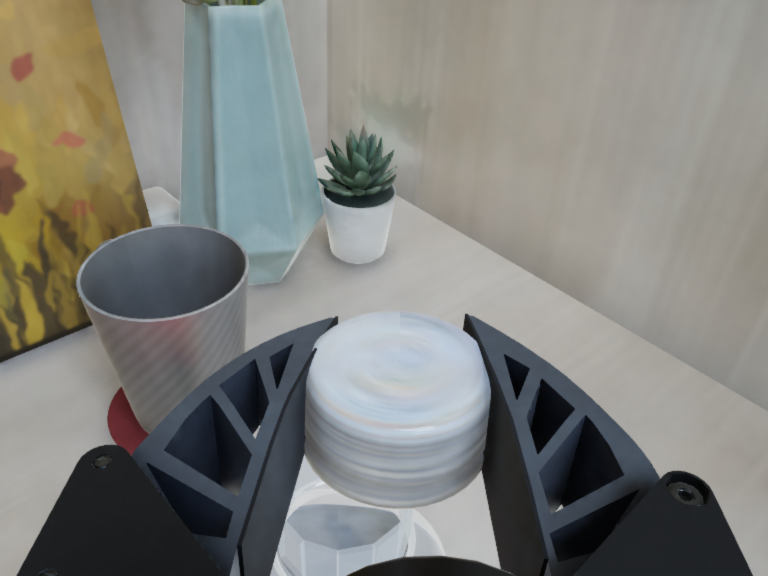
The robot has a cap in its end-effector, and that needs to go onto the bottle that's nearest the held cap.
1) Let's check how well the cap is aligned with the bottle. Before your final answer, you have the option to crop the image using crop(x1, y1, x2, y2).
crop(200, 216, 560, 576)
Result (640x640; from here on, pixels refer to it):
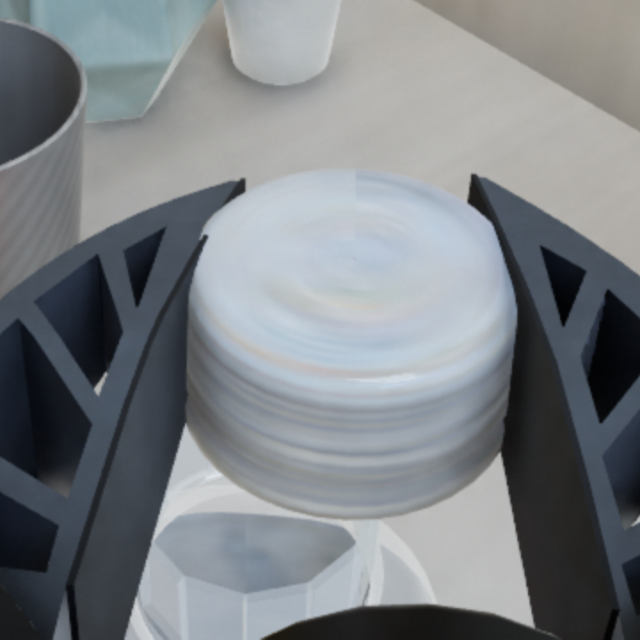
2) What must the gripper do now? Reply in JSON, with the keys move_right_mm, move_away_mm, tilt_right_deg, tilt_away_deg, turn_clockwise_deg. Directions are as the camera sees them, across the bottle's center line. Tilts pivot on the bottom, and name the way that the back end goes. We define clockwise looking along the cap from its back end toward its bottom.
{"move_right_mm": -11.5, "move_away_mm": 4.6, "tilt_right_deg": 0, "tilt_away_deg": -4, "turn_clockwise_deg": 0}
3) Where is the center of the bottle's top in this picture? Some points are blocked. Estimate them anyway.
(254, 488)
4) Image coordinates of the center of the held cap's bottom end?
(346, 388)
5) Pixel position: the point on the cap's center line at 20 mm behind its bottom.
(354, 264)
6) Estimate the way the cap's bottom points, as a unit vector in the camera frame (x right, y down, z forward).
[-0.04, 0.83, 0.55]
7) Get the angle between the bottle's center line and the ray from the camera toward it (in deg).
36°
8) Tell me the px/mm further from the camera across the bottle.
6.0
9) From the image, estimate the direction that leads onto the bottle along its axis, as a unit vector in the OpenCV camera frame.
[-0.04, 0.80, 0.60]
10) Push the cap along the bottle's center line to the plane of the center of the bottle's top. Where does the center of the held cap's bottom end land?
(336, 519)
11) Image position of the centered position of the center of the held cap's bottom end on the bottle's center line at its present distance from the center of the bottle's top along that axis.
(255, 357)
